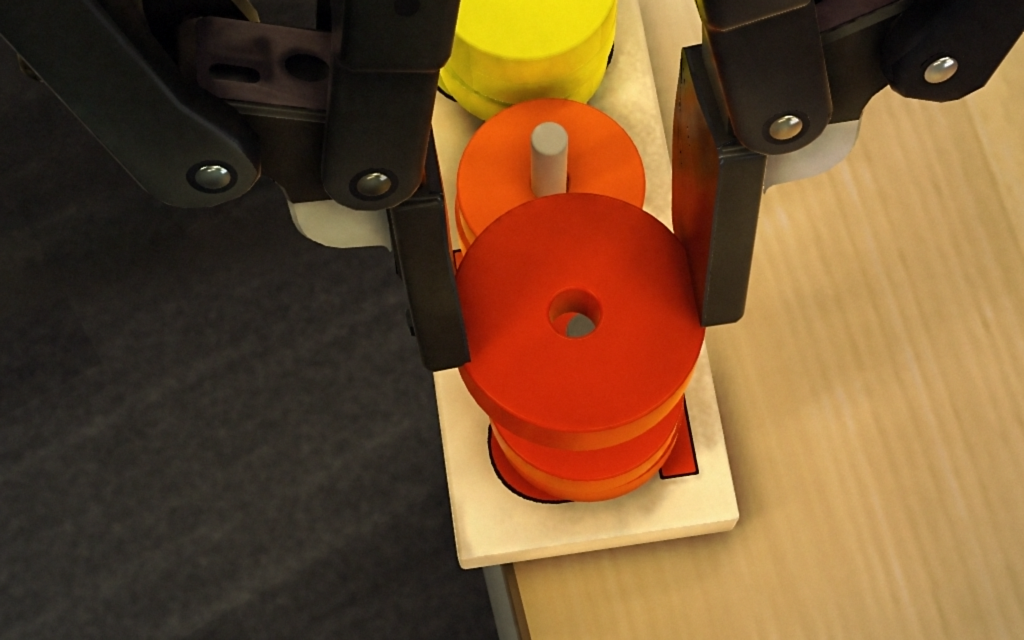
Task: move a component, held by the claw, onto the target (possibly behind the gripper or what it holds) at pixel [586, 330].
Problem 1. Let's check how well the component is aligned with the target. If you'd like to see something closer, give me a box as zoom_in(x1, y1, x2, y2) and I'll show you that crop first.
zoom_in(350, 200, 710, 560)
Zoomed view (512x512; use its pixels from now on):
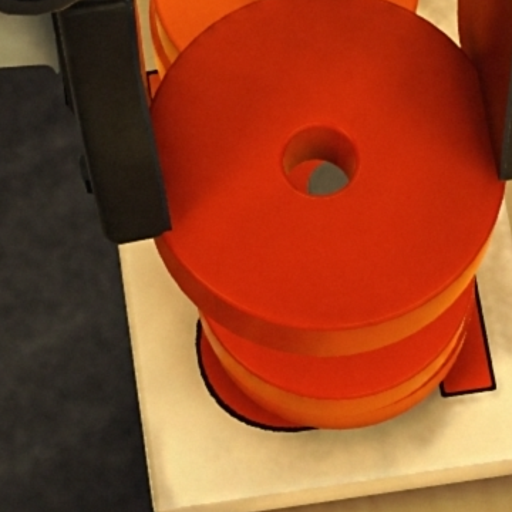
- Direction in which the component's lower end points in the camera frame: [0.01, 0.35, 0.94]

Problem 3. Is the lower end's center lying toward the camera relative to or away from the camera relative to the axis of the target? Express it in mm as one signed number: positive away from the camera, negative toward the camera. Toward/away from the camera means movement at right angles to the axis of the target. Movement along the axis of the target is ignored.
-9

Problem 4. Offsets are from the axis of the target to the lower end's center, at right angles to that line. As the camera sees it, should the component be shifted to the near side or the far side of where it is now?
the far side
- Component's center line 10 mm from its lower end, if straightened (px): x=323, y=156
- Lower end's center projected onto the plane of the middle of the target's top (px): x=315, y=257
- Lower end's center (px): x=320, y=188
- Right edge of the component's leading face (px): x=496, y=203
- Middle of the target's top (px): x=336, y=185
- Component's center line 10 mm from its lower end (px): x=324, y=154
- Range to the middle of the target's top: 25.4 cm
